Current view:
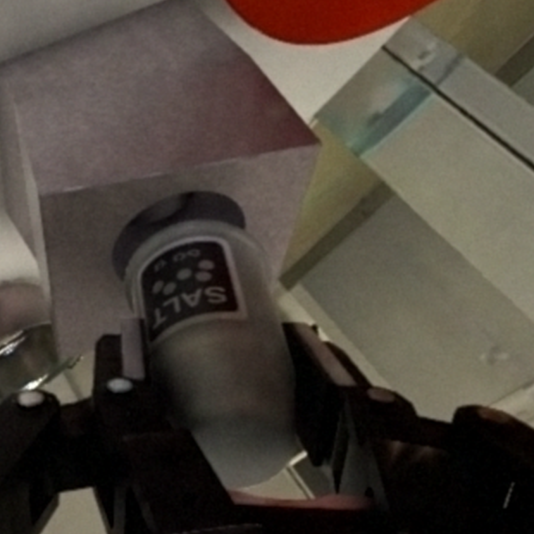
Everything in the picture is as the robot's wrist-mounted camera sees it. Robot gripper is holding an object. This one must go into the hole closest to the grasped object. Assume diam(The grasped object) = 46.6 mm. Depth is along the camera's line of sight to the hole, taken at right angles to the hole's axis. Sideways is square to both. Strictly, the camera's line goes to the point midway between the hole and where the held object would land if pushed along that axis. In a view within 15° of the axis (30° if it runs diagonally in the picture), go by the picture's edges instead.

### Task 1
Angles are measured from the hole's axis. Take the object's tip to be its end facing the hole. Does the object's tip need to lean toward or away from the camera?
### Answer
It needs to lean toward the camera.

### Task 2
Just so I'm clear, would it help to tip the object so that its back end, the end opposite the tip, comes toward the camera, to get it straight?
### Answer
No

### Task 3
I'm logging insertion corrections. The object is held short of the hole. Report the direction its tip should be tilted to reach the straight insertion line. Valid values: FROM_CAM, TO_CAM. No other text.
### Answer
TO_CAM

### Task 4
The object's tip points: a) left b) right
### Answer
b

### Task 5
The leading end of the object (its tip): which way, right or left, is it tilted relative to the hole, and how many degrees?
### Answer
Right, 7°

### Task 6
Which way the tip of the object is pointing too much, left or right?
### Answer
It points too much to the right.
